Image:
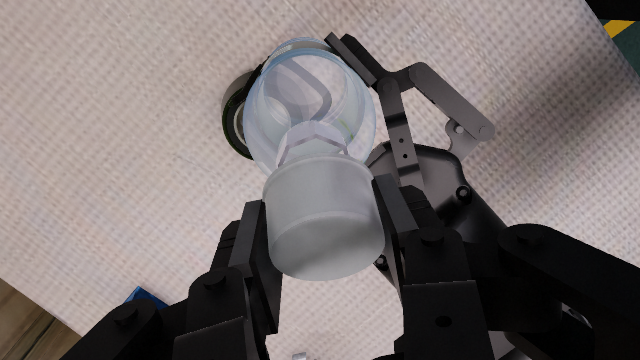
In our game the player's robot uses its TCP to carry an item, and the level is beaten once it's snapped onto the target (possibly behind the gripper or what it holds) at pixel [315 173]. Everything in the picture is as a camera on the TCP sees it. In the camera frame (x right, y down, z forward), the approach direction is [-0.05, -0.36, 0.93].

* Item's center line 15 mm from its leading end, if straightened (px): (321, 213)
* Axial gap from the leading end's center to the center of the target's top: 15.2 mm
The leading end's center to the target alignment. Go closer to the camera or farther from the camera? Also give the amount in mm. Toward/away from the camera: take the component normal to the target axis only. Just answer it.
0.5 mm closer
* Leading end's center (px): (318, 192)
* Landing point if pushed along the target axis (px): (316, 174)
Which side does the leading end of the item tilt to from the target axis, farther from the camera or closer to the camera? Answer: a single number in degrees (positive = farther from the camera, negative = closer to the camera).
-26.8
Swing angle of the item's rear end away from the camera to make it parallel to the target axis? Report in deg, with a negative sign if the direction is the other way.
-26.8
